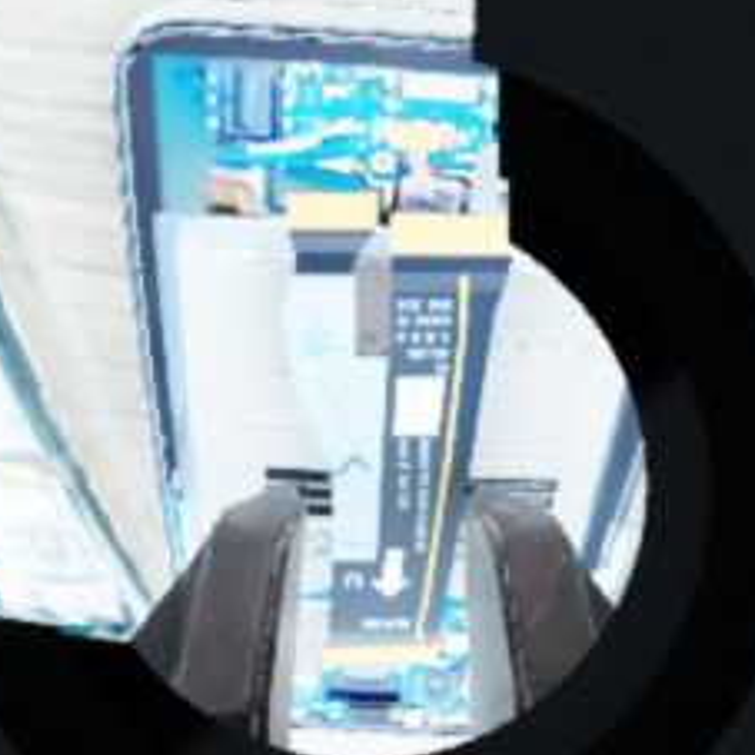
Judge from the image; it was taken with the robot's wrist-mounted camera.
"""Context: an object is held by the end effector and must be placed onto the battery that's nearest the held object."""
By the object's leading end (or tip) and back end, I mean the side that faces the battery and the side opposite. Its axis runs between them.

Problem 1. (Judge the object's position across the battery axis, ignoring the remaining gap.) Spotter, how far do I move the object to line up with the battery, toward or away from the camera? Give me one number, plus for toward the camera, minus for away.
-4 mm

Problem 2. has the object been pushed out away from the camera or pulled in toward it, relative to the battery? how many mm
pulled in toward the camera, 4 mm
